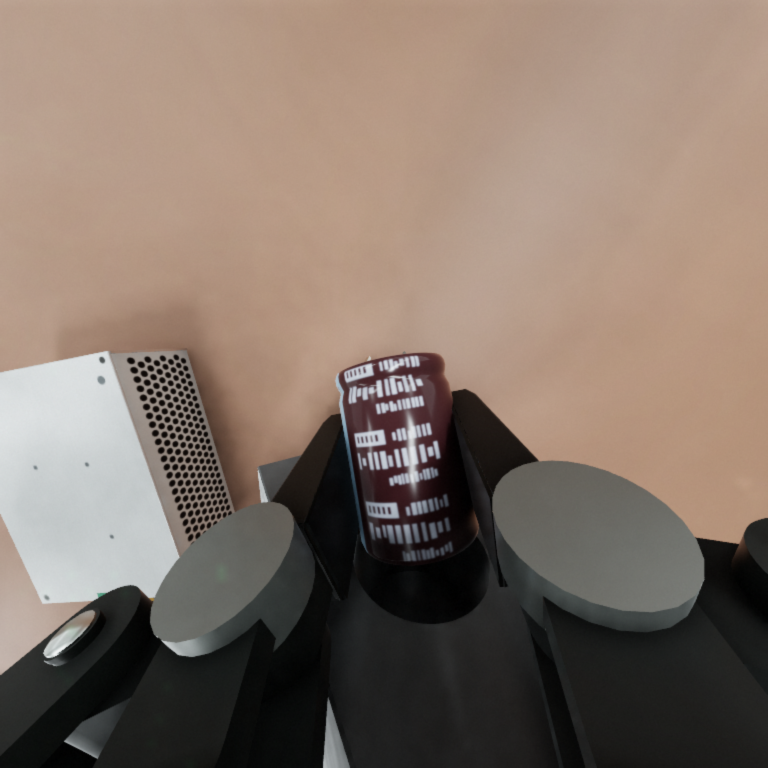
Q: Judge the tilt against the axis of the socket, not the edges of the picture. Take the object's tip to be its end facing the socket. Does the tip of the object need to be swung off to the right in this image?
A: No.
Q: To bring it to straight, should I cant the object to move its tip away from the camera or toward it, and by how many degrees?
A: Tip away from the camera, 15°
